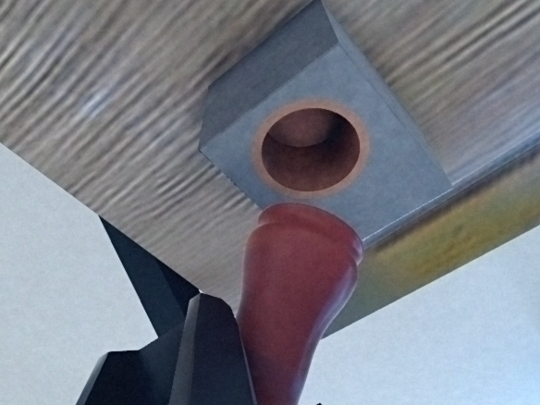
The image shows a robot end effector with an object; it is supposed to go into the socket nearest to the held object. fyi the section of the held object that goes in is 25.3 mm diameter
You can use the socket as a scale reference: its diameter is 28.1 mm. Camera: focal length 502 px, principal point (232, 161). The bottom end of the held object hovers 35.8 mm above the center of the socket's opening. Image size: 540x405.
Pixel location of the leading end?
(309, 235)
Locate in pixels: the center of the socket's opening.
(310, 152)
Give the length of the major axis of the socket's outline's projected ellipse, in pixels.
99
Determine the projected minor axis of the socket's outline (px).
83
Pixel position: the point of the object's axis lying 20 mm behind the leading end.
(281, 313)
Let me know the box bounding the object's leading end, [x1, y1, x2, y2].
[259, 199, 364, 267]
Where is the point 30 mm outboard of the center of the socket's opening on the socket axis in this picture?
(322, 218)
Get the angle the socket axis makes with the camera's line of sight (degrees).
32
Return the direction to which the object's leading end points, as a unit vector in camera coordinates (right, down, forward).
[0.38, -0.71, 0.60]
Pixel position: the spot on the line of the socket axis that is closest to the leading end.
(326, 234)
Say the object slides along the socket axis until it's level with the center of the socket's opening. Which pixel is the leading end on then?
(297, 153)
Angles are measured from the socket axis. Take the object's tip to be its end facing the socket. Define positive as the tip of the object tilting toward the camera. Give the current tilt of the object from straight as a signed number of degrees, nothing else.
12
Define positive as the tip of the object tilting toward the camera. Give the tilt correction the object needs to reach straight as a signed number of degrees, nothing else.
-12
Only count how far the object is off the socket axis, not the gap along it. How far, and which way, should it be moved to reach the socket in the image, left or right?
3.6 mm right
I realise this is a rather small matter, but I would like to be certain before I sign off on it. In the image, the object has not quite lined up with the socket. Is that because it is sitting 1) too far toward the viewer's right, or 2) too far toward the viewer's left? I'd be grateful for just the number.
2
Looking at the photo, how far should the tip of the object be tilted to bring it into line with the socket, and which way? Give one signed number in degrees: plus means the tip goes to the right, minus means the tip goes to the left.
-24°
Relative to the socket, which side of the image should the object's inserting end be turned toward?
Left
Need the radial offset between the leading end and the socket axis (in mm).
3.7
